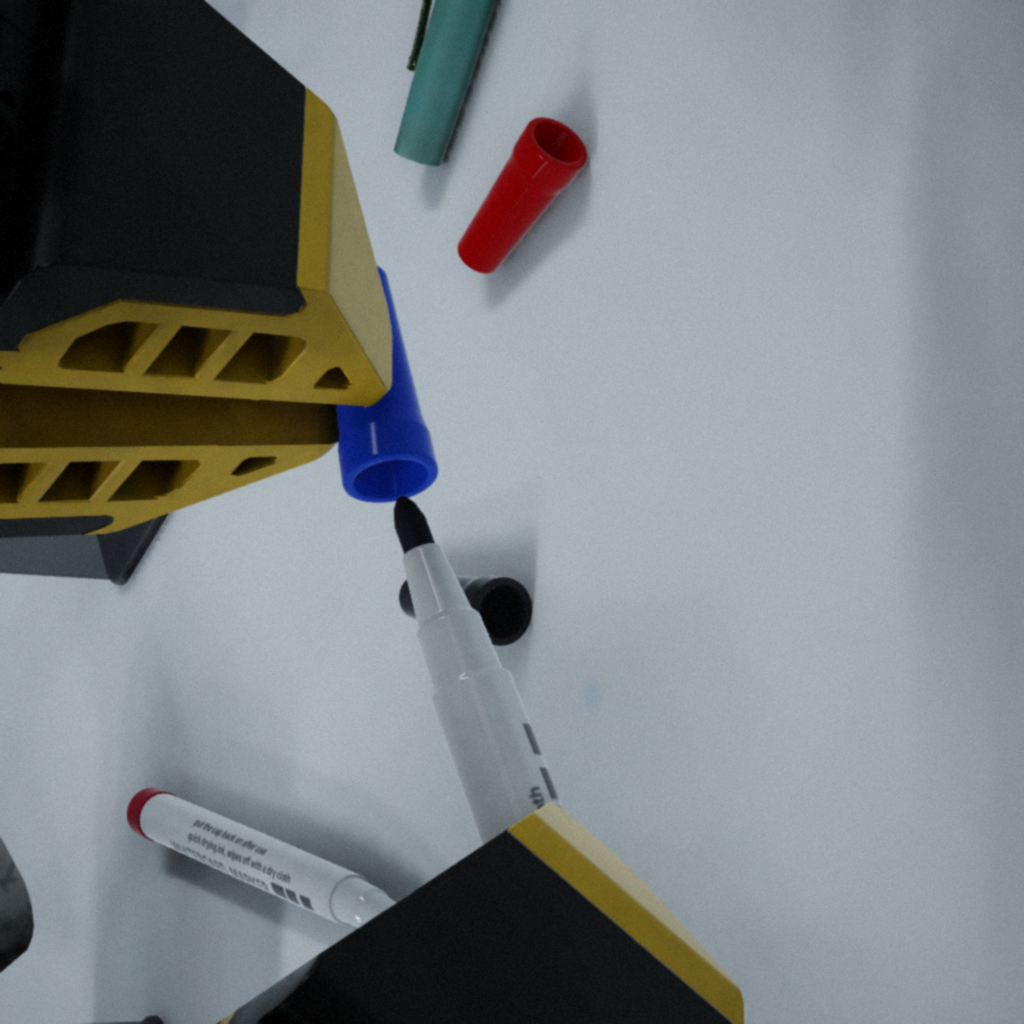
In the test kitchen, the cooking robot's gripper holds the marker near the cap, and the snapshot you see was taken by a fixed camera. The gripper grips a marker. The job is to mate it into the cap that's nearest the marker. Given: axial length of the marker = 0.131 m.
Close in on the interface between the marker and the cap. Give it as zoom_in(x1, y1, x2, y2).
zoom_in(220, 360, 590, 730)
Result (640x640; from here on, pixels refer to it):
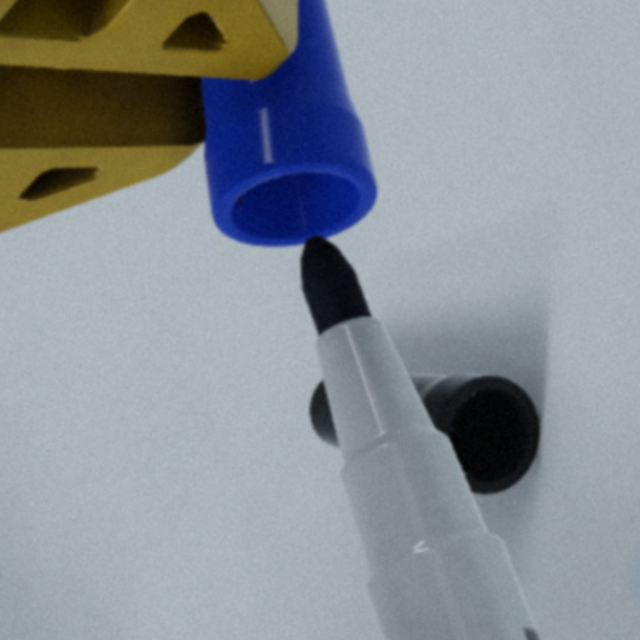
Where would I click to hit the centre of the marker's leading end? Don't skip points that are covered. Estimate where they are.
(312, 238)
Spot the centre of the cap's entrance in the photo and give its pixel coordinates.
(295, 207)
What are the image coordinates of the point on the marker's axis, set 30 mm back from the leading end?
(437, 574)
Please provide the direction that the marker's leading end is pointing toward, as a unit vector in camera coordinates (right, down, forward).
[-0.34, -0.88, 0.34]
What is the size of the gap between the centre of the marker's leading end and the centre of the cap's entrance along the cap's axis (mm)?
5.2 mm
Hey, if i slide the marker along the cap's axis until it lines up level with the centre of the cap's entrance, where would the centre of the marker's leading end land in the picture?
(302, 182)
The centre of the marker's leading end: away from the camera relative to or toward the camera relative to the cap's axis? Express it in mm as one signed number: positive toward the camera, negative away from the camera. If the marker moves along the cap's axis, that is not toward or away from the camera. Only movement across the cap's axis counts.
3.8
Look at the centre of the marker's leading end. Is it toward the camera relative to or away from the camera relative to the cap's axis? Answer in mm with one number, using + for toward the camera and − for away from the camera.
3.8
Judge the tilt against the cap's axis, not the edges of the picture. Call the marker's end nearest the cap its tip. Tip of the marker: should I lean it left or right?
Right.
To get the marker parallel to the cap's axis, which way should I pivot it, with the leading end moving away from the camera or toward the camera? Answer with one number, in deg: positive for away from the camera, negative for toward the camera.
7
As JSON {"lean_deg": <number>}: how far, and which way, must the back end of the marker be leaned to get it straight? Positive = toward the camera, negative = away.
{"lean_deg": 7}
